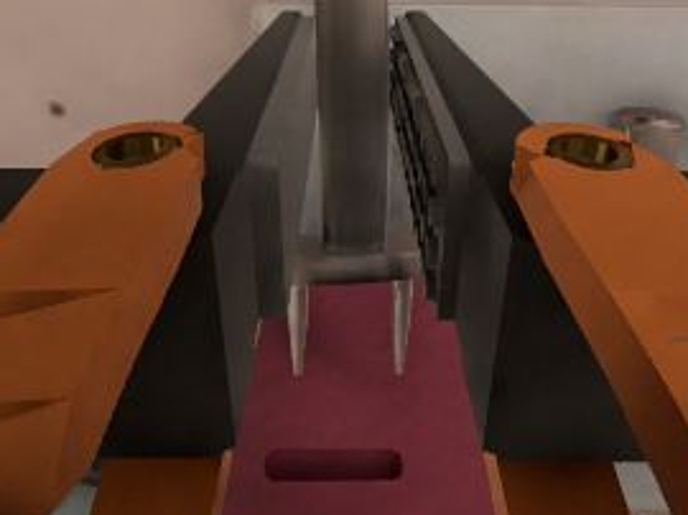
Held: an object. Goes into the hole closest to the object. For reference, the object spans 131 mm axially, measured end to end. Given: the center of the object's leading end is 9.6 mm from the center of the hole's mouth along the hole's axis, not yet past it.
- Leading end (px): (348, 373)
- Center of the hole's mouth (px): (333, 464)
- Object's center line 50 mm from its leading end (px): (347, 175)
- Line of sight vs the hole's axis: 37°
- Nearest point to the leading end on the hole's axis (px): (333, 431)
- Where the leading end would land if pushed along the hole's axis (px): (347, 403)
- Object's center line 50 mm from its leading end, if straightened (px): (349, 186)

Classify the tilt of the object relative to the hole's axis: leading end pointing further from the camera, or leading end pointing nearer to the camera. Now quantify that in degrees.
Nearer, 7°

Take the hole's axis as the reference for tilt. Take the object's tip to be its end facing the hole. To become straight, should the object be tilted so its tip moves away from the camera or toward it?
It should be tilted so its tip moves away from the camera.

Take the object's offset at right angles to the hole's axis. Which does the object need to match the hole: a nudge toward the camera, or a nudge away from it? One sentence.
It needs a nudge toward the camera.

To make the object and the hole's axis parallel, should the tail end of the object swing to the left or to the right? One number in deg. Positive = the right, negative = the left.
0
